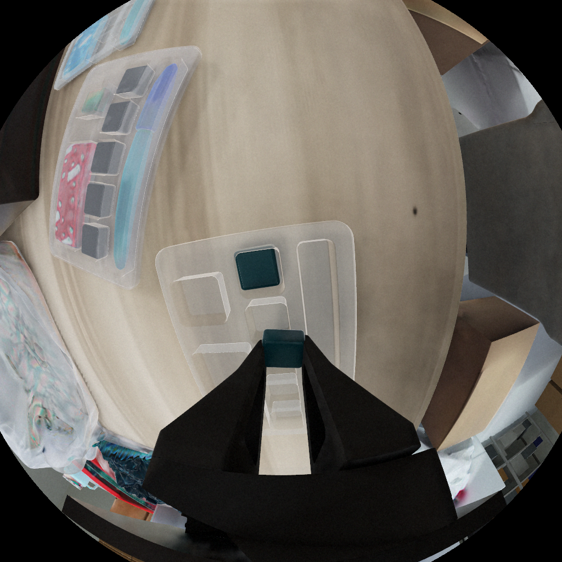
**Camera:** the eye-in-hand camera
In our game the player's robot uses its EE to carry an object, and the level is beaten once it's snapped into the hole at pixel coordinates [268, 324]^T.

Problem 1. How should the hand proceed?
Swing the object's tail end 10° to the near side, pivoting on its leading end. Roll it 9° counterclockwise, as seen from its tail end. Shift the object 8.9 mm left and 7.7 mm to the near side. Then push it straight in.
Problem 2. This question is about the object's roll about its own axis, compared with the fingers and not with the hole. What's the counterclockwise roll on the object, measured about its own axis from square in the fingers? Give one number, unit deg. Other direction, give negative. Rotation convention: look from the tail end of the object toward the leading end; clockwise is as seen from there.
-1
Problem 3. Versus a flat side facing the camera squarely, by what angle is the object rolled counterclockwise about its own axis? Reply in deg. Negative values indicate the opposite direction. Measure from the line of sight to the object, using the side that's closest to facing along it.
0
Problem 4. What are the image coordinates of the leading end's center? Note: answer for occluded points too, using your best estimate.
(283, 342)
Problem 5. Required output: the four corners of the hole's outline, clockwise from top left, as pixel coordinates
(243, 306), (286, 302), (292, 341), (251, 344)
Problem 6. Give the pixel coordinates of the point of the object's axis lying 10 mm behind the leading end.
(283, 356)
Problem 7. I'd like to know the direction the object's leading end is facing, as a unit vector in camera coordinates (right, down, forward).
[0.04, -0.46, 0.89]
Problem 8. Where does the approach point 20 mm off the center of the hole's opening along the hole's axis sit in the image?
(264, 346)
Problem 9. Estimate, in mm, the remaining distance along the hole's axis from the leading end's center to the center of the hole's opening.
3.5 mm
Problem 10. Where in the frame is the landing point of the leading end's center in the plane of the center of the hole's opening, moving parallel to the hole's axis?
(283, 339)
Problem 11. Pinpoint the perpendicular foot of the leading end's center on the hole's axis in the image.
(267, 328)
